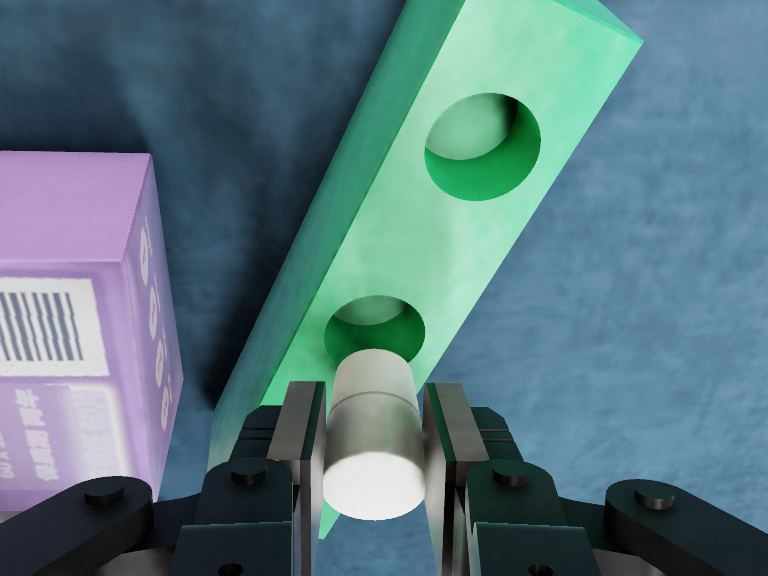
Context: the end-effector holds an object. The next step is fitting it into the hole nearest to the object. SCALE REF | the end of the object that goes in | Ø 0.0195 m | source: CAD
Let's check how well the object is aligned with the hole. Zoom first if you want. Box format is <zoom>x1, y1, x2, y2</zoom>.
<zoom>260, 226, 610, 576</zoom>
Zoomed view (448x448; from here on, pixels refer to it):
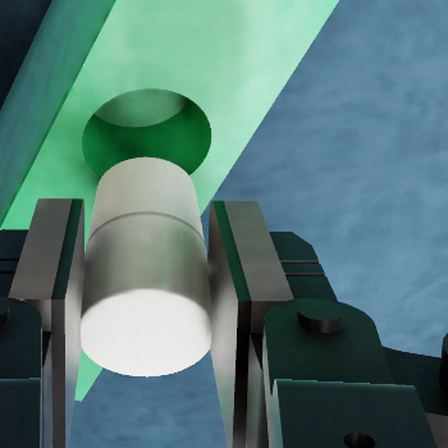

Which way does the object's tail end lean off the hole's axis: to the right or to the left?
Left

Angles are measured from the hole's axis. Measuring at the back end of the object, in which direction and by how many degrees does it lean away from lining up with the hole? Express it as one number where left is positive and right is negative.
+5°

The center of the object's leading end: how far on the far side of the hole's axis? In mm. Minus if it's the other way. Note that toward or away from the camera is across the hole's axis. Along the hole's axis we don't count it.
8

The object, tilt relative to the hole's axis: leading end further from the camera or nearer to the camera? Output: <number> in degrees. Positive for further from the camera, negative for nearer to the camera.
-2

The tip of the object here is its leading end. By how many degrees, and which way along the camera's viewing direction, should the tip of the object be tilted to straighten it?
2° away from the camera

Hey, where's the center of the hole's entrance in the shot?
[147, 141]

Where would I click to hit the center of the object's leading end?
[145, 191]

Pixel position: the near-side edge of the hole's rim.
[139, 89]

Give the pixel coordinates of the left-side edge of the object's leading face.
[96, 195]

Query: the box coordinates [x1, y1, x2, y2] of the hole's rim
[81, 88, 211, 190]

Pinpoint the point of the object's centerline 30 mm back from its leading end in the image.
[146, 336]

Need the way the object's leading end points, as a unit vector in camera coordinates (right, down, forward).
[-0.01, -0.62, 0.79]

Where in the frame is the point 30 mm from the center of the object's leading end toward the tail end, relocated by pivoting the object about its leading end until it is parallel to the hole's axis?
[164, 329]

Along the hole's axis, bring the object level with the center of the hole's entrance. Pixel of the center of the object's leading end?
[144, 178]
